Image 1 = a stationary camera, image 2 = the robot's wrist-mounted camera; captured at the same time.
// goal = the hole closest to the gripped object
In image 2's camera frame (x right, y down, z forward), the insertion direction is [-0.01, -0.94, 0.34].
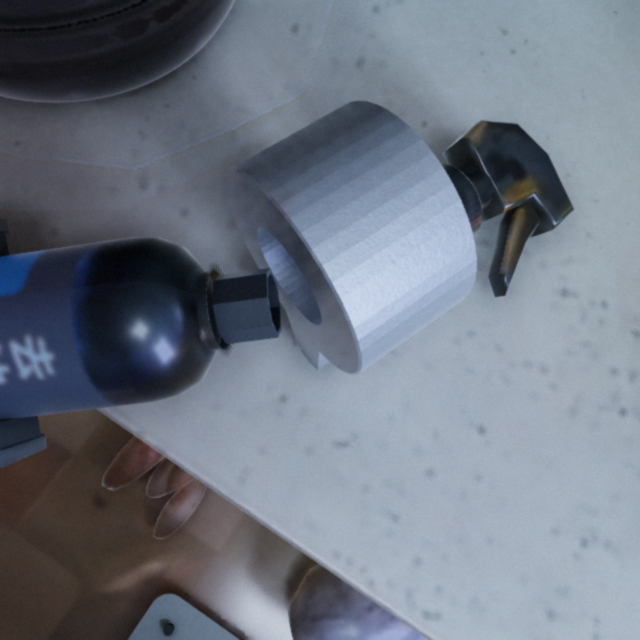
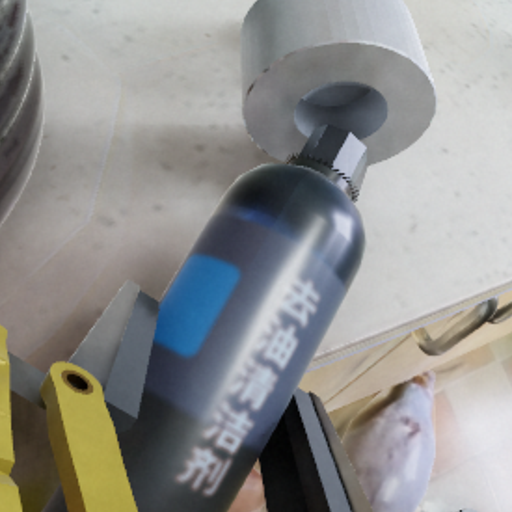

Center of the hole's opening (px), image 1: (288, 277)
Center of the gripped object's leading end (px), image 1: (274, 302)
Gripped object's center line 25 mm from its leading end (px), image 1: (192, 313)
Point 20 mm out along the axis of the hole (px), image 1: (228, 315)
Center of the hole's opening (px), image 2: (341, 114)
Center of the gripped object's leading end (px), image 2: (340, 144)
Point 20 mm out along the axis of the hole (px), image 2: (349, 161)
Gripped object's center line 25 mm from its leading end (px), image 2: (308, 201)
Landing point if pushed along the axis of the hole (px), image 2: (338, 132)
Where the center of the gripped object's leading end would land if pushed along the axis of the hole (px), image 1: (290, 292)
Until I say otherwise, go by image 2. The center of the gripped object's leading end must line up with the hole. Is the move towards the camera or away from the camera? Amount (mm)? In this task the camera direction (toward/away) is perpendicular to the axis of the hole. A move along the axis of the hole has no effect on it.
9 mm towards
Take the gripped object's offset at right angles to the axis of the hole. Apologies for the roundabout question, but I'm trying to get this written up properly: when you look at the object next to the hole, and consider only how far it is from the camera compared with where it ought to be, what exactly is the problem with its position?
It's too far from the camera
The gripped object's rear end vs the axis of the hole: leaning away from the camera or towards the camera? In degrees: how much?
1° away
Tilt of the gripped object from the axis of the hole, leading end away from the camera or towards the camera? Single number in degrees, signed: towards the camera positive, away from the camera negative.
1
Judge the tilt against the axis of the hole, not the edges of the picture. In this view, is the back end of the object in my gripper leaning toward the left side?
Yes
